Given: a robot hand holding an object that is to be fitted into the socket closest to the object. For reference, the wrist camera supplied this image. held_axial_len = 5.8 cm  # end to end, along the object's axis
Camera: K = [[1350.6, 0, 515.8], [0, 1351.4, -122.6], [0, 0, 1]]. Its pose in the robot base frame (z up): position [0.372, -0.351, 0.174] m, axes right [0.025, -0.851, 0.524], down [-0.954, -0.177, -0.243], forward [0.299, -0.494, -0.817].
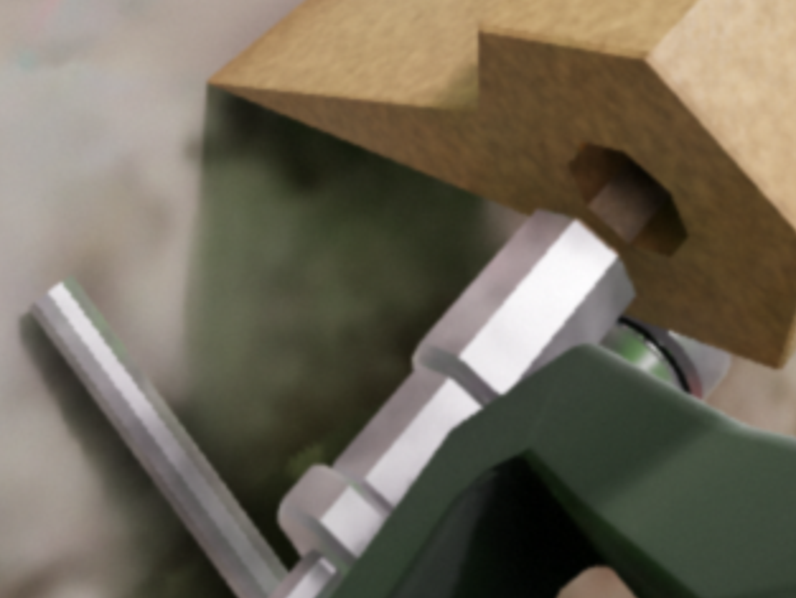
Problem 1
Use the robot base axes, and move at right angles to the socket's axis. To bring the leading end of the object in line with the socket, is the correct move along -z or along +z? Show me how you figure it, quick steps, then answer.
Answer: Move right ≈ -0.4 mm, along [-0.66, -0.63, 0.40]
Move to the far side ≈ -3.3 mm, along [-0.29, -0.28, -0.91]
z: -0.4 × 0.4 + -3.3 × -0.91 = 2.8 mm
Answer: +z
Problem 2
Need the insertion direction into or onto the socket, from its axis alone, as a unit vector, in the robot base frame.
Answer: [0.69, -0.72, 0.00]
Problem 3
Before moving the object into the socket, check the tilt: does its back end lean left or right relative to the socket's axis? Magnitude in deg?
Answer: right, 1°
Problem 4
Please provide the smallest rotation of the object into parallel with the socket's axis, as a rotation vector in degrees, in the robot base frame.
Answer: [-1, 0, -1]
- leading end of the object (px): [583, 255]
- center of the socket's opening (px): [626, 199]
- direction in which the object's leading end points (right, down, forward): [0.61, -0.55, 0.57]
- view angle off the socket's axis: 62°
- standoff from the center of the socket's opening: 5.4 mm
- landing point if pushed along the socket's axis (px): [618, 215]
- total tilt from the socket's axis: 1°
